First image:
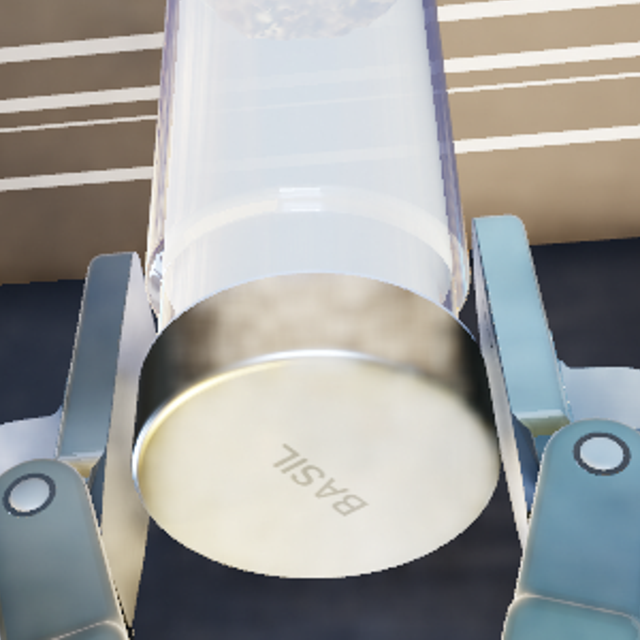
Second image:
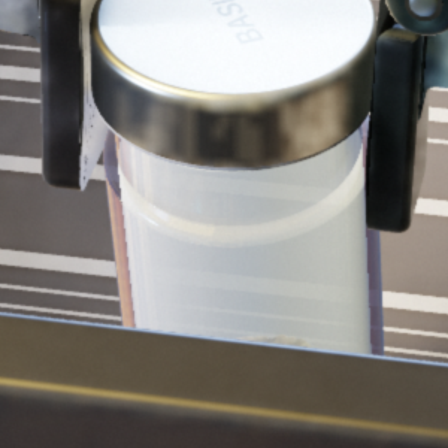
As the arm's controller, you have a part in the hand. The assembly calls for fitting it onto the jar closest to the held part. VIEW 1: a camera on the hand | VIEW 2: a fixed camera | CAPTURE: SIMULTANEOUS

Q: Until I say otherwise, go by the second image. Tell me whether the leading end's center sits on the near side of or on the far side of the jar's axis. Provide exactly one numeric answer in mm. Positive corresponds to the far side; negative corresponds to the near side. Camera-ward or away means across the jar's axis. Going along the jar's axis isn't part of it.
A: -1.8
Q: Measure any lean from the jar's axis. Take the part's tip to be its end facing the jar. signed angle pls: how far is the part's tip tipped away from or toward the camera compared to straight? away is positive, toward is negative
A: -9°
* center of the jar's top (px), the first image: (307, 299)
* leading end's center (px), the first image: (312, 389)
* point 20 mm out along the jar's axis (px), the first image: (310, 434)
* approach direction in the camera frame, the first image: [0.01, -0.75, 0.66]
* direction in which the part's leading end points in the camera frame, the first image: [0.01, -0.63, 0.78]
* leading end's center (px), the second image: (233, 88)
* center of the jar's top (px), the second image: (238, 137)
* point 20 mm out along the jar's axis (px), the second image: (231, 46)
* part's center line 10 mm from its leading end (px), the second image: (233, 36)
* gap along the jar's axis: 12.7 mm
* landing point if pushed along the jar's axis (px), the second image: (237, 146)
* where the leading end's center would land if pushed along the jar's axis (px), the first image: (310, 307)
